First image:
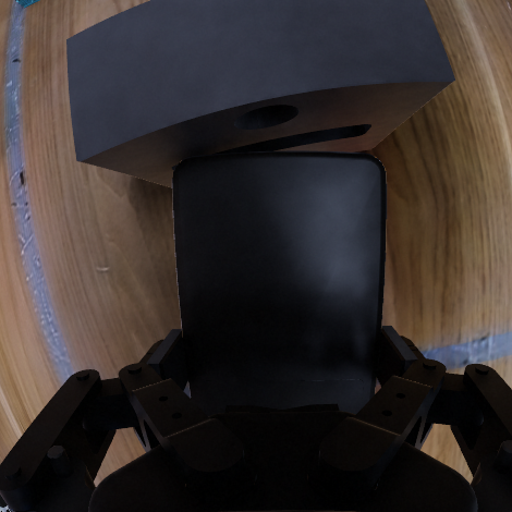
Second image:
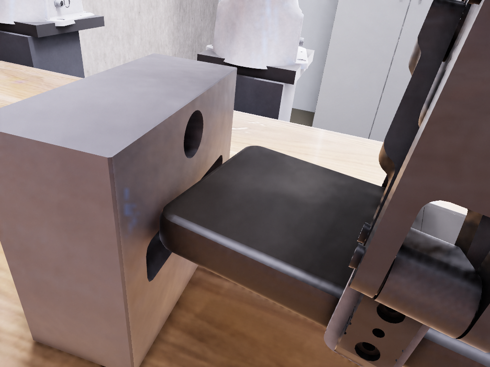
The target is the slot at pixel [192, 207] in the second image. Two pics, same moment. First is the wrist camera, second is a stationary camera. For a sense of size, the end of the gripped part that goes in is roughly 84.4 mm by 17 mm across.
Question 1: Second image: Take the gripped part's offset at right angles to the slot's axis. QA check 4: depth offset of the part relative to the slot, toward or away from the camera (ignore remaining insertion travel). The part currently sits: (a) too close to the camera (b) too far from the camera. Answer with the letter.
a
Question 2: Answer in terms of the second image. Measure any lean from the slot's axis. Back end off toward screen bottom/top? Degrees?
Toward screen bottom, 8°
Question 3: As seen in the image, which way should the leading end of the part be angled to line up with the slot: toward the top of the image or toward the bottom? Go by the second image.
bottom
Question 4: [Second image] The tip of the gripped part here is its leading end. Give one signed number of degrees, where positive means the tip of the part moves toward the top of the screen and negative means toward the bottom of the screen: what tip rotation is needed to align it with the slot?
-8
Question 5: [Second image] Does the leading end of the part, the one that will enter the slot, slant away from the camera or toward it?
away
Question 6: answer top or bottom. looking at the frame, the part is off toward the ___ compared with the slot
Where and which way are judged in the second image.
top
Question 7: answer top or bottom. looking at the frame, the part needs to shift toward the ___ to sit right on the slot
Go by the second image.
bottom
